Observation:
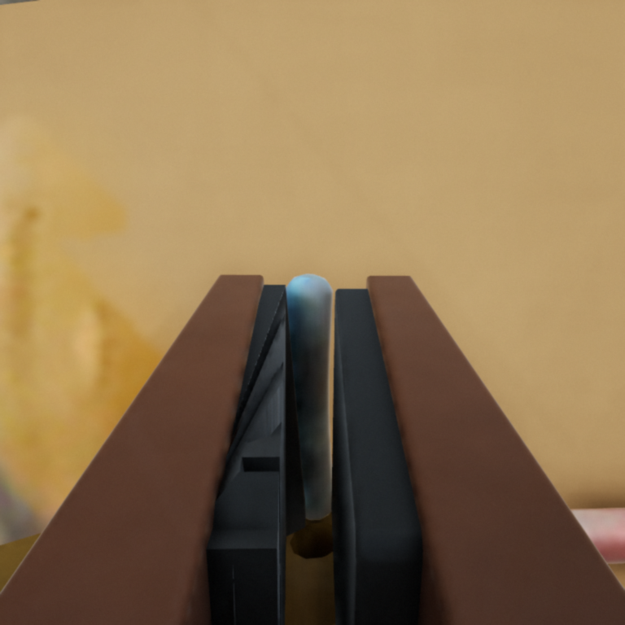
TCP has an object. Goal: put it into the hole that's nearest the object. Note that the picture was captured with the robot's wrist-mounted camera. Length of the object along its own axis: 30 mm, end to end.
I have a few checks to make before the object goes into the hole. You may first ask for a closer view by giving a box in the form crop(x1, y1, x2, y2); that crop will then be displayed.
crop(170, 265, 530, 625)
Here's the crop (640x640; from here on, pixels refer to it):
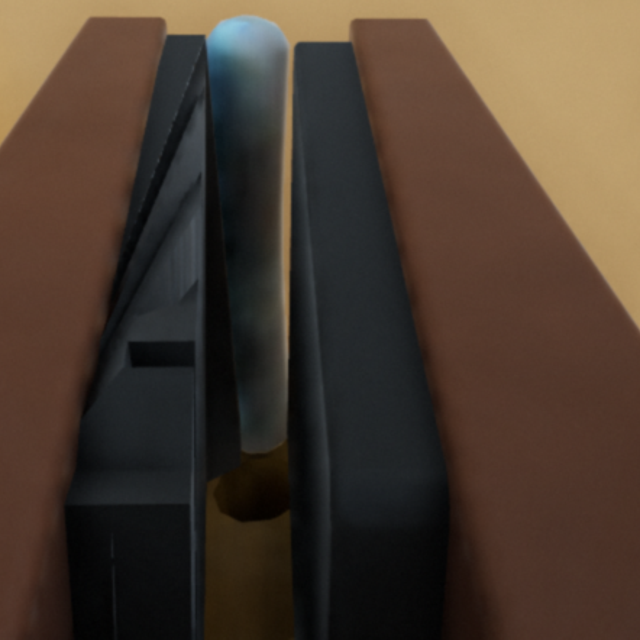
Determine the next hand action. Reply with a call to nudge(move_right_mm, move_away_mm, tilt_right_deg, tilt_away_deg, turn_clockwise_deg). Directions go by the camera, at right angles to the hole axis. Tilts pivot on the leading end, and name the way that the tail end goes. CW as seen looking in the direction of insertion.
nudge(-0.4, -2.8, -6, 2, 0)
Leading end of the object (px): (257, 440)
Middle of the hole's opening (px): (259, 488)
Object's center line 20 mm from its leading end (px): (250, 180)
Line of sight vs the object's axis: 47°
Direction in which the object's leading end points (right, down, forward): [0.02, 0.90, 0.44]
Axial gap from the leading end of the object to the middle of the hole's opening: 2 mm
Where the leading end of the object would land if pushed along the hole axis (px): (260, 457)
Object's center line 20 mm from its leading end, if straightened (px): (215, 179)
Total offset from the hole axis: 3 mm
